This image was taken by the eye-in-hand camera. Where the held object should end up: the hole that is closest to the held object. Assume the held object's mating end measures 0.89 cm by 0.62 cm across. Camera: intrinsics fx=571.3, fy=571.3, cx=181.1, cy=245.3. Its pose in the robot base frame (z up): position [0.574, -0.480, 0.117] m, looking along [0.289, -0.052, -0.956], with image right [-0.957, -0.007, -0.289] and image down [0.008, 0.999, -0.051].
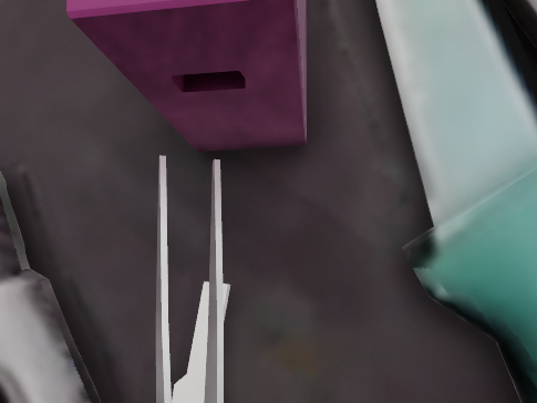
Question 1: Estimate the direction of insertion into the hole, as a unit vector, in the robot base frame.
[0.00, -1.00, 0.00]
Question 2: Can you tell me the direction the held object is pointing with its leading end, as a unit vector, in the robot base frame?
[0.03, -0.99, -0.10]
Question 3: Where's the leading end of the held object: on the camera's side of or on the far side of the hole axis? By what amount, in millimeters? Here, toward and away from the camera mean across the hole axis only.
far side, 1.9 mm
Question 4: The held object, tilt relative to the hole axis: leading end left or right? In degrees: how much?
0°
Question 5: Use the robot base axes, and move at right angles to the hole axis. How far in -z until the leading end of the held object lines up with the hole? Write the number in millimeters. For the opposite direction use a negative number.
-1.1
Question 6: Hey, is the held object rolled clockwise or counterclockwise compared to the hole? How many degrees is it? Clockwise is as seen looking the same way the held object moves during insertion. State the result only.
clockwise, 25°
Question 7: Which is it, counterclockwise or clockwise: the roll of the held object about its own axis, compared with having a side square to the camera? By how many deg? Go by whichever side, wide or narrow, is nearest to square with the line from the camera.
clockwise, 12°
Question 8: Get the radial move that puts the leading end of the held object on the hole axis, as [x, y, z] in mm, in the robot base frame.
[-3.2, 0.0, 1.1]
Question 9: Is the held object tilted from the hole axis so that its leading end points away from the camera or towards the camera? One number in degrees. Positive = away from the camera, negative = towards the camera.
6
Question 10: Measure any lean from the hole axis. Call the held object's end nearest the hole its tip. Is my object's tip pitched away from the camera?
Yes.
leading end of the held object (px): [189, 158]
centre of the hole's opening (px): [209, 82]
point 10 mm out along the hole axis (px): [209, 151]
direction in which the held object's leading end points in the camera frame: [0.00, -0.99, 0.16]
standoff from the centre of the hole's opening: 10.6 mm
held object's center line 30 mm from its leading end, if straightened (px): [188, 367]
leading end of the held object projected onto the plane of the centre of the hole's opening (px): [190, 86]
